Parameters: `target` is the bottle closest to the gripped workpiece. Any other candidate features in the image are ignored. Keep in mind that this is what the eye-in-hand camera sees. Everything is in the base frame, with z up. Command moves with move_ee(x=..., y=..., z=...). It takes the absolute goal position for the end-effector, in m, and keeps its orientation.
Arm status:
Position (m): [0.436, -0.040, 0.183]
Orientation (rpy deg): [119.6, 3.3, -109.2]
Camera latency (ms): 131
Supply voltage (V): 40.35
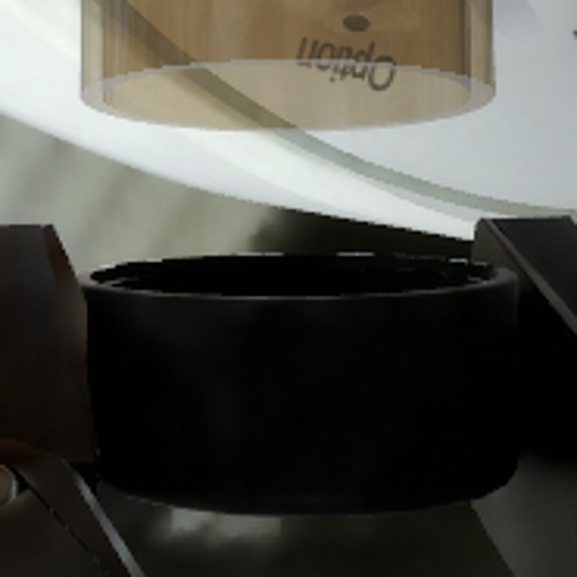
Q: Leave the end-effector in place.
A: move_ee(x=0.436, y=-0.040, z=0.183)
